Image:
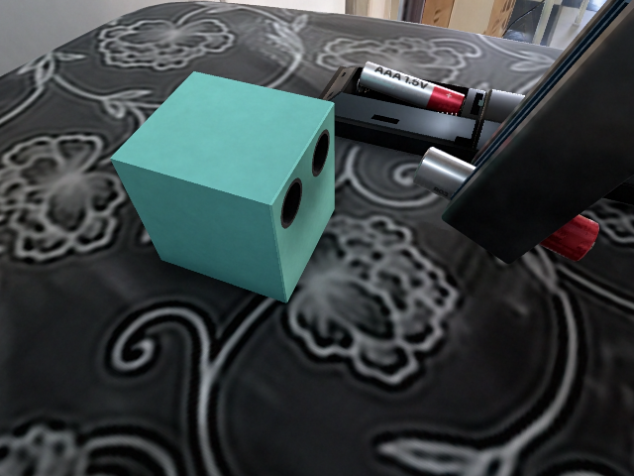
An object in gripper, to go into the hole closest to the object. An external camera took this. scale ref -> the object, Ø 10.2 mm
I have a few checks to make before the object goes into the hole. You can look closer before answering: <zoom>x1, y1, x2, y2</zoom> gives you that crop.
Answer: <zoom>260, 50, 510, 300</zoom>
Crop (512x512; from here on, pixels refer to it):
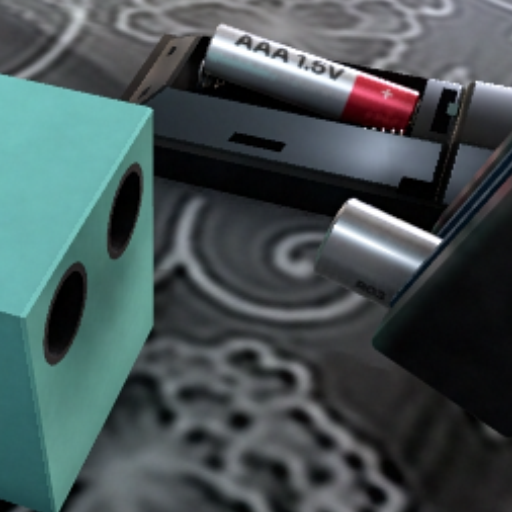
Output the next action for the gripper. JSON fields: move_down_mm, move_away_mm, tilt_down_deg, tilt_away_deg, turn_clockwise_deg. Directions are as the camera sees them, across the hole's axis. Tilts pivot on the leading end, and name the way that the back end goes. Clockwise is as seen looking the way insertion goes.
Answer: {"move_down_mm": 3.6, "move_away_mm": 4.8, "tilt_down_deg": -11, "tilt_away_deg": 1, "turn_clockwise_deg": 0}
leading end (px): (329, 233)
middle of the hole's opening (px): (125, 211)
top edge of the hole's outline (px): (135, 171)
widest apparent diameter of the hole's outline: 82 px
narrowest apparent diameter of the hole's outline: 24 px
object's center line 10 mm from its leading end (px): (402, 268)
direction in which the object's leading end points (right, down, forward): [-0.86, -0.47, 0.22]
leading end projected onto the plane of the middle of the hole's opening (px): (121, 182)
